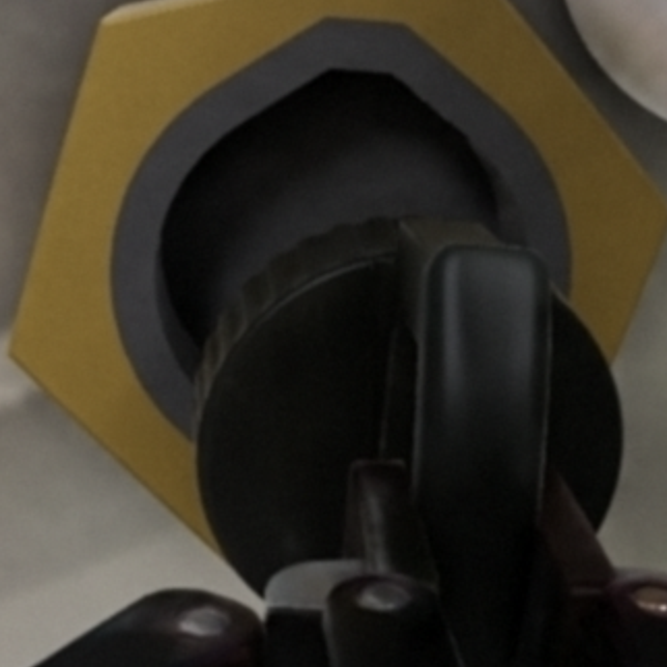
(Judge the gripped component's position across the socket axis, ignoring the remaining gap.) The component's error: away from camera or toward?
Away from the camera.

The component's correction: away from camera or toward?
Toward the camera.
